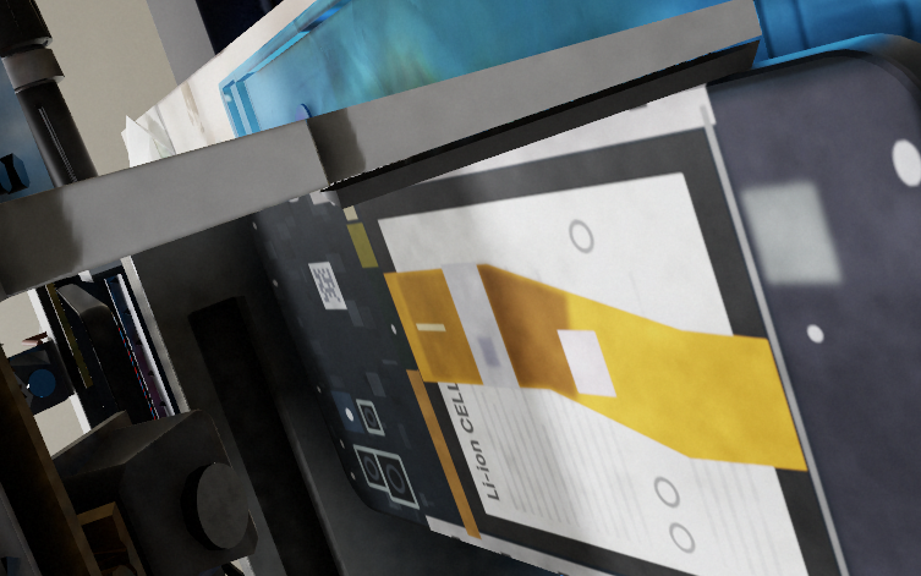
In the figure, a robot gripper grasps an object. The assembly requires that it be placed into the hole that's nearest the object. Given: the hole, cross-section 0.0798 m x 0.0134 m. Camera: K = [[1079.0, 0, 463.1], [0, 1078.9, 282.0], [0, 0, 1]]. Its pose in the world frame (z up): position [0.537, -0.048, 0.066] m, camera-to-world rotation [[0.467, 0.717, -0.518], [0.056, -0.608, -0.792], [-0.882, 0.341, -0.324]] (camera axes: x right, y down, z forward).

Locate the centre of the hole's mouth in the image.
(276, 465)

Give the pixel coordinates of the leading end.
(312, 350)

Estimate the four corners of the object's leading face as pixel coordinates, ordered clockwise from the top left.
(243, 217), (273, 205), (378, 475), (351, 490)

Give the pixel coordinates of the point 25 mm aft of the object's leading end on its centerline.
(363, 354)

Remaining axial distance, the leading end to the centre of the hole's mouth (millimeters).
11 mm

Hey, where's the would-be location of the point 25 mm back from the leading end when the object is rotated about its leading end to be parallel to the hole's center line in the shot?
(341, 362)

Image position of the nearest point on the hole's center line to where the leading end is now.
(286, 475)

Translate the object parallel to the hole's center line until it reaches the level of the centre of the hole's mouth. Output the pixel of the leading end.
(301, 345)

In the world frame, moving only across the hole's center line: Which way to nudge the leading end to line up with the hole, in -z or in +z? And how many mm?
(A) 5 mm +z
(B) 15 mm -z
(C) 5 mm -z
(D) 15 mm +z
D

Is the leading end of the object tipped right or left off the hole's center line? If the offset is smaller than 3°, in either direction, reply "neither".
left

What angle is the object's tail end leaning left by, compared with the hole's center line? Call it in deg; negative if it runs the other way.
-11.0

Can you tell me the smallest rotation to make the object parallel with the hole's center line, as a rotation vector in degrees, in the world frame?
[8, -8, 0]

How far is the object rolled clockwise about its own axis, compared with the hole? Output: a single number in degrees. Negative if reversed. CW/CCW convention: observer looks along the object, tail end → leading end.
-1.4

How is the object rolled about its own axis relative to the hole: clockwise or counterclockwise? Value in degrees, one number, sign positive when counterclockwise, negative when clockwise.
+1.4

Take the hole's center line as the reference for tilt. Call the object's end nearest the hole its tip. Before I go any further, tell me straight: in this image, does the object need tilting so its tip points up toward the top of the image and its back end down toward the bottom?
Yes

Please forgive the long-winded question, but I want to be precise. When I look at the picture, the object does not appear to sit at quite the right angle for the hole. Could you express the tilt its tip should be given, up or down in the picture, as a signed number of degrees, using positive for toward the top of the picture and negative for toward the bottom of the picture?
+3.4°

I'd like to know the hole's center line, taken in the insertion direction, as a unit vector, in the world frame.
[-0.68, -0.73, 0.00]

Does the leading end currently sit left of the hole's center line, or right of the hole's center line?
right

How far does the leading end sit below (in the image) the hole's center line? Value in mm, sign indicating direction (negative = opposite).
-27

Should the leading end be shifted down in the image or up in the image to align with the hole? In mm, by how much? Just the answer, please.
27 mm down

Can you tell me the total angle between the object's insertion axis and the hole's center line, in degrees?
11.5
